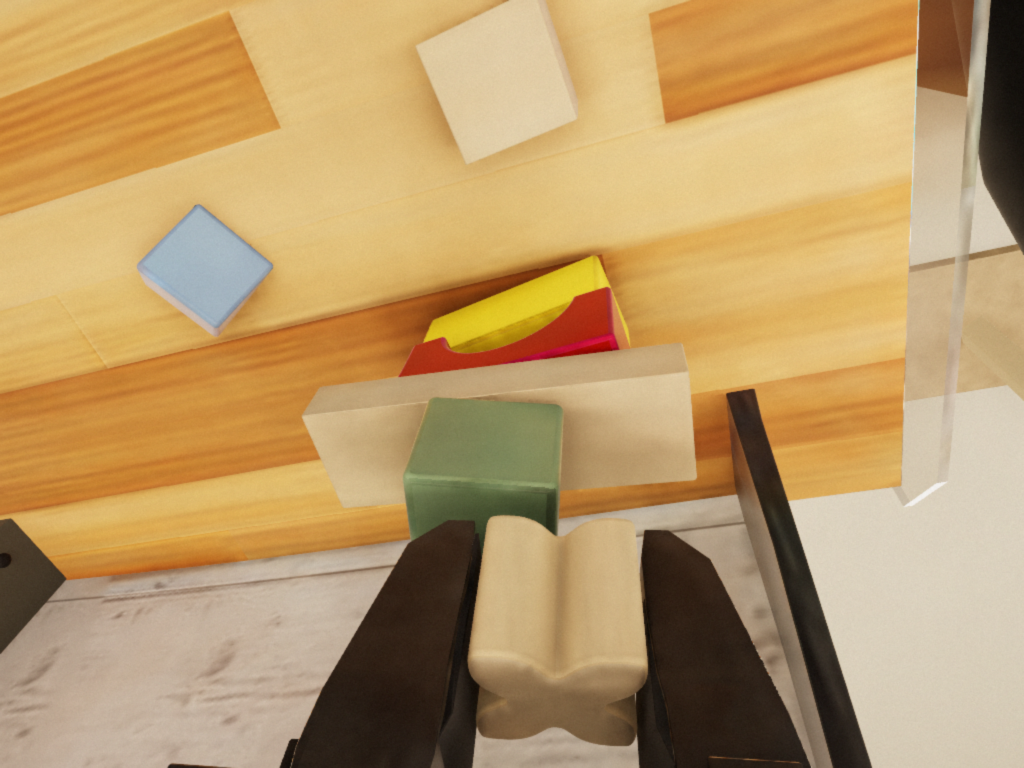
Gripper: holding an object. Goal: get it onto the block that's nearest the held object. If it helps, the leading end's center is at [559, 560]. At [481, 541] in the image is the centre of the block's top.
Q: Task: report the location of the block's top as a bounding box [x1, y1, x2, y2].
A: [401, 479, 558, 596]
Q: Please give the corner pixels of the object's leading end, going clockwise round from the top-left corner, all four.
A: [485, 510], [636, 515], [625, 606], [493, 599]
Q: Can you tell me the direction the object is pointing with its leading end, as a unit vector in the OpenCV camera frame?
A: [0.08, -0.60, 0.79]
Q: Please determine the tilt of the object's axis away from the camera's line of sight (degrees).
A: 53 degrees
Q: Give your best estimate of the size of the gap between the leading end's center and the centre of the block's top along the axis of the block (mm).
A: 8.9 mm
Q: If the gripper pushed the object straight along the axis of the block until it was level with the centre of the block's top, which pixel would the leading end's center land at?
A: [561, 524]
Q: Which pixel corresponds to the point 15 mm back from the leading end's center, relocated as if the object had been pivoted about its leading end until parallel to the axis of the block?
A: [555, 635]
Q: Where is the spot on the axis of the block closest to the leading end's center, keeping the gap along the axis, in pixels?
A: [474, 577]
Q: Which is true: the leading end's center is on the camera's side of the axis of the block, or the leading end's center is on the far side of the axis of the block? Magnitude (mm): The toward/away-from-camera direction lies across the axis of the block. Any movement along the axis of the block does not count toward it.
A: camera's side, 7.3 mm
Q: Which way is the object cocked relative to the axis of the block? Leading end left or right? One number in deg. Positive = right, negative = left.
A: -2
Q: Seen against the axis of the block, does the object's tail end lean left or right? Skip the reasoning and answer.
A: right
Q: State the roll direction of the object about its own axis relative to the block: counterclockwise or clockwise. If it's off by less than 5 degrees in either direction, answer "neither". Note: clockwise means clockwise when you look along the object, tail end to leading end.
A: neither
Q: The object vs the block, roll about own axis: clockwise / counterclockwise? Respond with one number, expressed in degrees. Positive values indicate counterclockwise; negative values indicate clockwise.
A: +1
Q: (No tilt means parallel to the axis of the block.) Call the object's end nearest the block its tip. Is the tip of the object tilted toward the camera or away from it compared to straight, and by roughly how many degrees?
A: Toward the camera, 5°
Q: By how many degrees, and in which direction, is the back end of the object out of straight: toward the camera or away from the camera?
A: 5°, away from the camera
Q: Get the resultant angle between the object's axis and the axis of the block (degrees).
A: 5 degrees
